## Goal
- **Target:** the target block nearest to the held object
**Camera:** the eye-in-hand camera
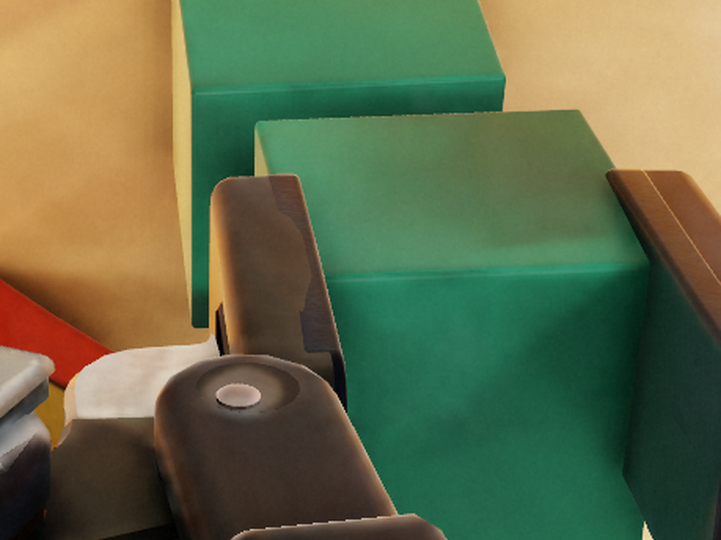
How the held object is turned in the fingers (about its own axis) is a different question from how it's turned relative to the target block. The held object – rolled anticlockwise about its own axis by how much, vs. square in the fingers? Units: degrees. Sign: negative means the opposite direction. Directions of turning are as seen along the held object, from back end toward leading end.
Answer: 0

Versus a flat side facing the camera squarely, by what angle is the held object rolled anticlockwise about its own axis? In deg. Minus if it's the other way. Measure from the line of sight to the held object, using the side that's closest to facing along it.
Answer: -21

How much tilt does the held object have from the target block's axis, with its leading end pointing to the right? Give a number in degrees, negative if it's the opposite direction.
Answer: -3

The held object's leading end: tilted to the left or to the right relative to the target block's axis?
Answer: left

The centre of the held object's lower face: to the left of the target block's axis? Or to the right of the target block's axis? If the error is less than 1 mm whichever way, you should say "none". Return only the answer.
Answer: right

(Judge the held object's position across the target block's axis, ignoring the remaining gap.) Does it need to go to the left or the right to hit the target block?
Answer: left

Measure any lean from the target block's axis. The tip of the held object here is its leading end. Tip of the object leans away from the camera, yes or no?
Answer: Yes

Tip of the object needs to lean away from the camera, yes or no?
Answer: No

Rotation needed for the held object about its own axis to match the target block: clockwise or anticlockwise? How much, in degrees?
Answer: anticlockwise, 1°

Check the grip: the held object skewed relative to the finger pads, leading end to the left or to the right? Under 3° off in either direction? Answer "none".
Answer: none
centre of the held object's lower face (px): [409, 256]
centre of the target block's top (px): [342, 210]
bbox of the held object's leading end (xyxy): [249, 106, 581, 396]
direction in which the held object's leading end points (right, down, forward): [-0.03, -0.47, 0.88]
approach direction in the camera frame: [-0.03, -0.62, 0.79]
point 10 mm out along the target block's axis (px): [356, 275]
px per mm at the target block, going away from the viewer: 8.1
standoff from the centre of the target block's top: 9.3 mm
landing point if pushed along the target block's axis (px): [394, 196]
